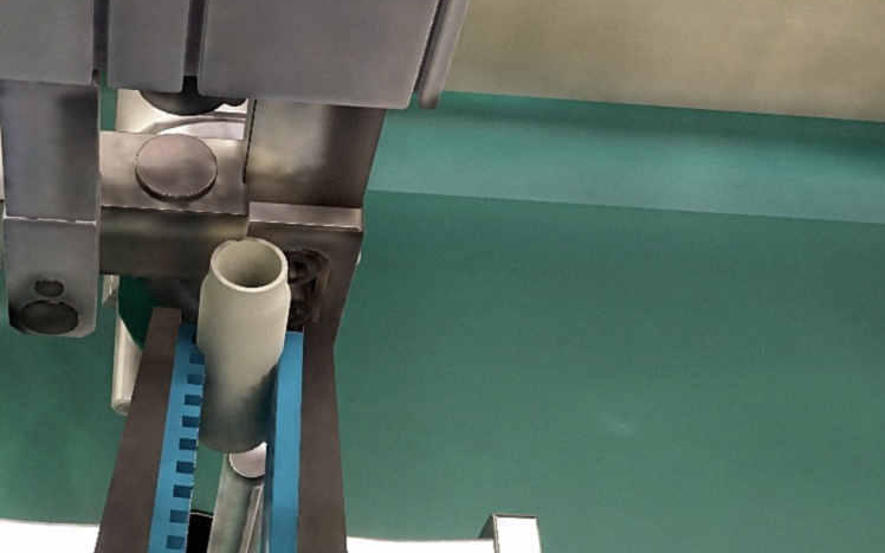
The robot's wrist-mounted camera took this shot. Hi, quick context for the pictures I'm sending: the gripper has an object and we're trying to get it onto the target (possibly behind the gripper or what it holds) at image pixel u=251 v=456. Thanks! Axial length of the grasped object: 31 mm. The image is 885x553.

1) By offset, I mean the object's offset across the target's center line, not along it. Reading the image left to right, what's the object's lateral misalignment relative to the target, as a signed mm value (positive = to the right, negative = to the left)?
-4 mm
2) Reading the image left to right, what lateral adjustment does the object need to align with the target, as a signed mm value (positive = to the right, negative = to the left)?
+4 mm
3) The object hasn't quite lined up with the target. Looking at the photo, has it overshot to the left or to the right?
It has overshot to the left.
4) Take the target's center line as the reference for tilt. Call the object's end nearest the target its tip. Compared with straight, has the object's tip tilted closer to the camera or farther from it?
Closer to the camera.
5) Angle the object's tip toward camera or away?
away
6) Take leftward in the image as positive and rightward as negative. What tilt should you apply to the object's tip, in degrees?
2°
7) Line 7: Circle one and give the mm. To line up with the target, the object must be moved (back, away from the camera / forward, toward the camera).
Forward, toward the camera, 1 mm
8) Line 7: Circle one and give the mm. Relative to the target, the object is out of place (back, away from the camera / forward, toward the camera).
Back, away from the camera, 1 mm
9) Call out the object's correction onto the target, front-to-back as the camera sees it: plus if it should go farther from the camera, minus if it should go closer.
-1 mm
